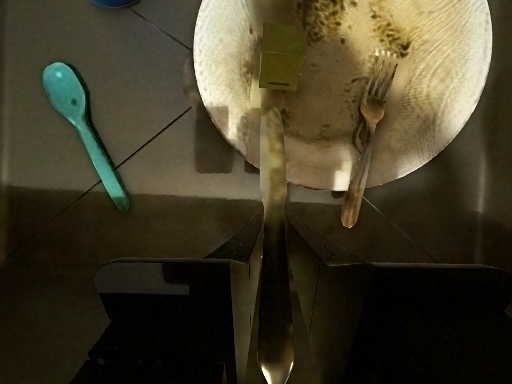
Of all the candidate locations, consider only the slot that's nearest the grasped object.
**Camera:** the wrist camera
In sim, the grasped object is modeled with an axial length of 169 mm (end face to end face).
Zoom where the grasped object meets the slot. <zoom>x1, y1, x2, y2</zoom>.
<zoom>210, 40, 340, 170</zoom>
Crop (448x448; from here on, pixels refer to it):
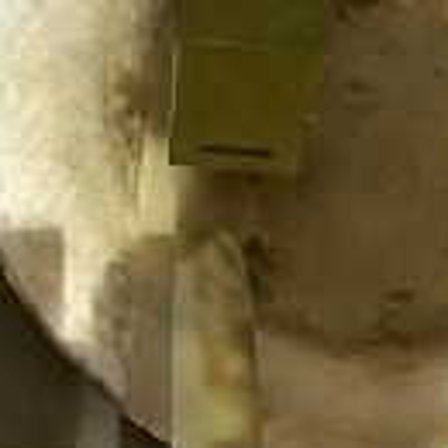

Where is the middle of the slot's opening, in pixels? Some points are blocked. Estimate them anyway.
x=236, y=151

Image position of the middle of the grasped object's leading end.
x=211, y=226

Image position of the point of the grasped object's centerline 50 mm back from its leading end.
x=213, y=403

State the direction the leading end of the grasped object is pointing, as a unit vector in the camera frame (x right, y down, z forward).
[0.03, -0.91, 0.41]

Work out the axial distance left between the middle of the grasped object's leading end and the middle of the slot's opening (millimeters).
24 mm

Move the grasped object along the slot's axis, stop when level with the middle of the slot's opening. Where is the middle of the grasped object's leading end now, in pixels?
x=210, y=159

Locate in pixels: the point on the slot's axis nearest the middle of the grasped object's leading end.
x=238, y=219

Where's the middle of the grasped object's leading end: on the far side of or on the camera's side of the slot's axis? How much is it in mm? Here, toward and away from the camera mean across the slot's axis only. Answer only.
Far side, 2 mm
